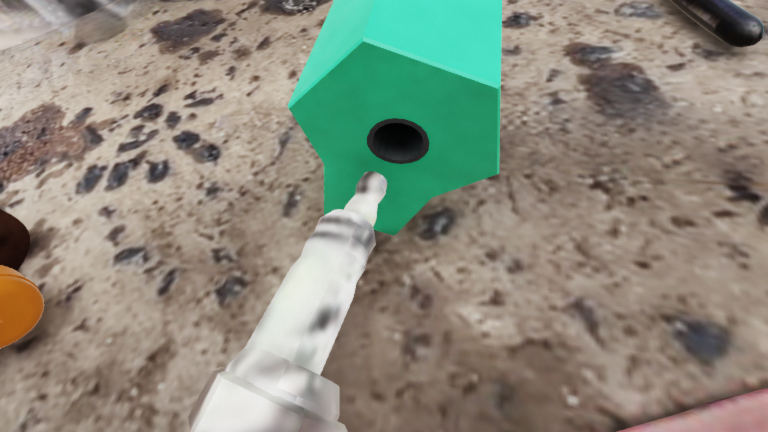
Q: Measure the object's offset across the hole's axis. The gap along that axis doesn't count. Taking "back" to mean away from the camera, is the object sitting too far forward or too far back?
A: too far forward

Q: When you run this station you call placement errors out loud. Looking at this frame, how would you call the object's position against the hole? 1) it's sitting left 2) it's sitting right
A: 1

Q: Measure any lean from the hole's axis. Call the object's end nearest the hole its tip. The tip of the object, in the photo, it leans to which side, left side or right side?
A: right
